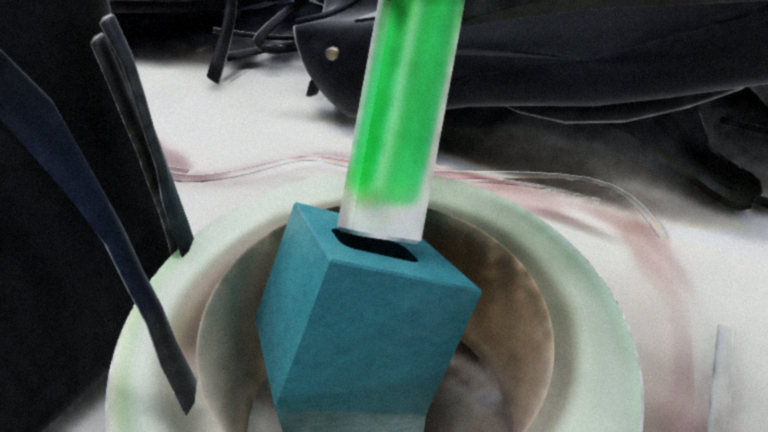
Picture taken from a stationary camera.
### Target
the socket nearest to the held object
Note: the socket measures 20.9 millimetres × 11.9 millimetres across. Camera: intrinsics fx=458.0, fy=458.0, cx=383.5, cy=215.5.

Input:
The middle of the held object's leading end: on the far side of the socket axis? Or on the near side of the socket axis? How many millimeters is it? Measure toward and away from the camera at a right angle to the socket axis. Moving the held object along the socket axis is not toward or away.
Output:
far side, 0.6 mm
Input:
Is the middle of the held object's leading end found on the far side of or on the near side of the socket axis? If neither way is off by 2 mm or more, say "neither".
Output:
neither
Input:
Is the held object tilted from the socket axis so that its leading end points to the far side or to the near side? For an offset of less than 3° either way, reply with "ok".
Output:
near side
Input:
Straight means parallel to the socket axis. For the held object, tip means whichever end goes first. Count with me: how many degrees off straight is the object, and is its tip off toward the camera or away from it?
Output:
12.2 degrees, toward the camera.
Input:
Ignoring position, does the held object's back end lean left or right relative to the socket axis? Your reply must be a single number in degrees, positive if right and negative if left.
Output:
-11.0
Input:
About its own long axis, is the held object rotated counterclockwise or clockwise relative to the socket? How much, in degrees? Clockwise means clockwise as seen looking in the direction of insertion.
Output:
counterclockwise, 11.1°
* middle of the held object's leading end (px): [379, 237]
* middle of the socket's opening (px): [375, 245]
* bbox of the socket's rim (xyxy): [328, 226, 422, 264]
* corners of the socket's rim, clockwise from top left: [328, 226], [402, 244], [422, 264], [342, 246]
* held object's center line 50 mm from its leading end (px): [417, 30]
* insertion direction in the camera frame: [-0.36, 0.91, 0.21]
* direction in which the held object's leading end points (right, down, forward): [-0.18, 0.98, 0.00]
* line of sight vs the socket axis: 74.1°
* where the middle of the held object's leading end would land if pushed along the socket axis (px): [376, 244]
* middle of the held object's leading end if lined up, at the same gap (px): [378, 237]
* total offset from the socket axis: 0.6 mm
